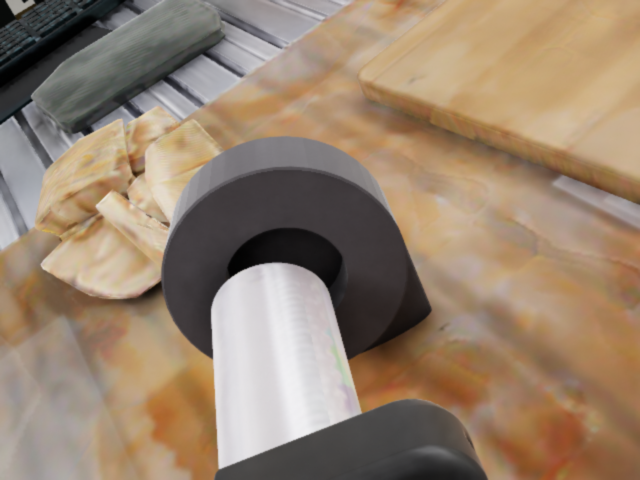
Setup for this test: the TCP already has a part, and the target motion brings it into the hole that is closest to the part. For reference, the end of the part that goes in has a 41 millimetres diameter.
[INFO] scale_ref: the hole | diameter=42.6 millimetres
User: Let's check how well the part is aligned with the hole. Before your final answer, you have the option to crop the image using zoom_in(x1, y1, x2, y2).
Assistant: zoom_in(130, 180, 430, 480)
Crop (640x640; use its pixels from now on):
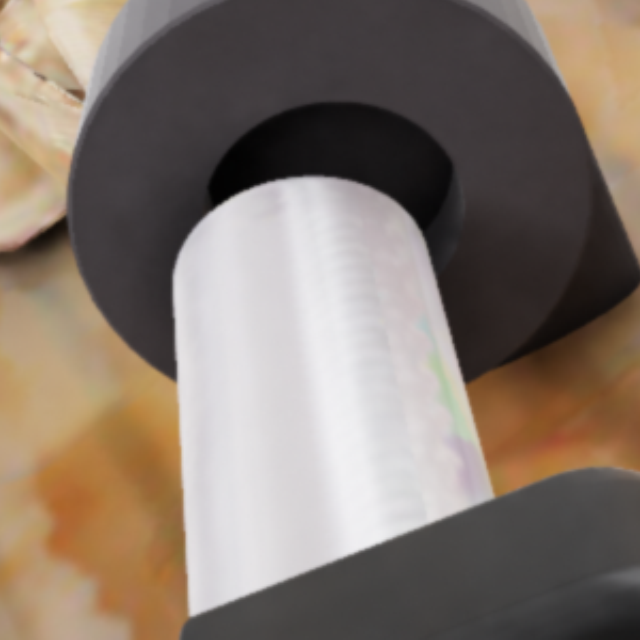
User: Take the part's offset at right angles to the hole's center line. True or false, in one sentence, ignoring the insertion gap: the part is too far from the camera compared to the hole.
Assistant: True, it is too far from the camera.
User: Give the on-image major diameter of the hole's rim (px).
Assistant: 261
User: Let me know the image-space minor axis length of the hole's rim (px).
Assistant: 220
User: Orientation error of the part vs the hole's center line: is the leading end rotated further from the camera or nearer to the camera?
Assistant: nearer
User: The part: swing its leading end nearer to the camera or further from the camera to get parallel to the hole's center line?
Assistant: further
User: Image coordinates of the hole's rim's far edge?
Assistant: [341, 323]
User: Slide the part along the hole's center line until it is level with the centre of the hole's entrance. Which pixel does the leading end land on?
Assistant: [300, 250]
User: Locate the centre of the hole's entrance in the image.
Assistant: [334, 217]
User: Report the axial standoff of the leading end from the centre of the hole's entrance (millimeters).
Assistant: 6.6
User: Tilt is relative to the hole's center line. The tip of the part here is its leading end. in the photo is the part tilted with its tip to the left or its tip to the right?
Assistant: left
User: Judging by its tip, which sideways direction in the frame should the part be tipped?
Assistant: Right
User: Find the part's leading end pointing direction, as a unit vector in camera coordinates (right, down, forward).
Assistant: [-0.16, -0.59, 0.79]
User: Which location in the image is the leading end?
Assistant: [301, 273]
